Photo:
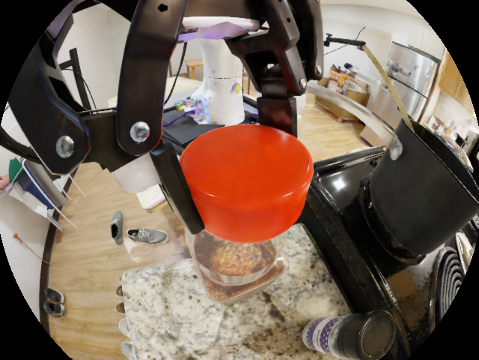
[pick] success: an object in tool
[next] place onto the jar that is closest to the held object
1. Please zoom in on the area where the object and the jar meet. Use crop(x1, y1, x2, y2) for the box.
crop(160, 70, 380, 290)
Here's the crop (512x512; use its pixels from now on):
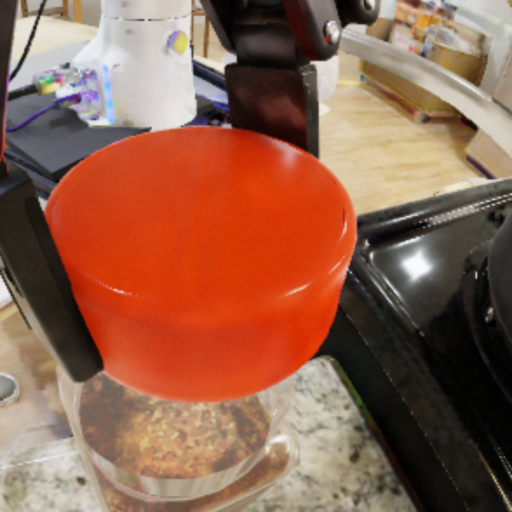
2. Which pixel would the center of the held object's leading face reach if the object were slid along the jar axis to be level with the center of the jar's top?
x=197, y=309
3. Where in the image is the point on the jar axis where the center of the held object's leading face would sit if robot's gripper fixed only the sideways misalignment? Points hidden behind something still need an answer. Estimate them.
x=177, y=331
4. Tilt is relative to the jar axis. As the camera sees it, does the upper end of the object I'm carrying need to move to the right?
Yes
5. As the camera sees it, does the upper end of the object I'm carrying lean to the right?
No
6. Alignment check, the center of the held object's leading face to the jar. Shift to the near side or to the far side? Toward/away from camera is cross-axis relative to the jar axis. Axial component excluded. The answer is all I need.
Near side
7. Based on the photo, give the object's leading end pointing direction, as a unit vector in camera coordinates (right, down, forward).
[0.04, 0.73, 0.68]
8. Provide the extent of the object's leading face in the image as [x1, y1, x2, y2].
[64, 198, 335, 404]
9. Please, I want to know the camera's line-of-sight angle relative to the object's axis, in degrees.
44°
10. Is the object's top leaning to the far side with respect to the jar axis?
Yes
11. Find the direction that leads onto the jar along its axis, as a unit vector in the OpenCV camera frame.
[-0.03, 0.70, 0.72]
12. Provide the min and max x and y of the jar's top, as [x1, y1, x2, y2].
[55, 270, 294, 479]
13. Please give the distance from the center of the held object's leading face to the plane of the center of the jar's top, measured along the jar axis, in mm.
11 mm
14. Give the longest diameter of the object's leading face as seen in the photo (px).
271 px
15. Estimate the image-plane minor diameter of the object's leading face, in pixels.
205 px
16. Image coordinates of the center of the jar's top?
x=176, y=360
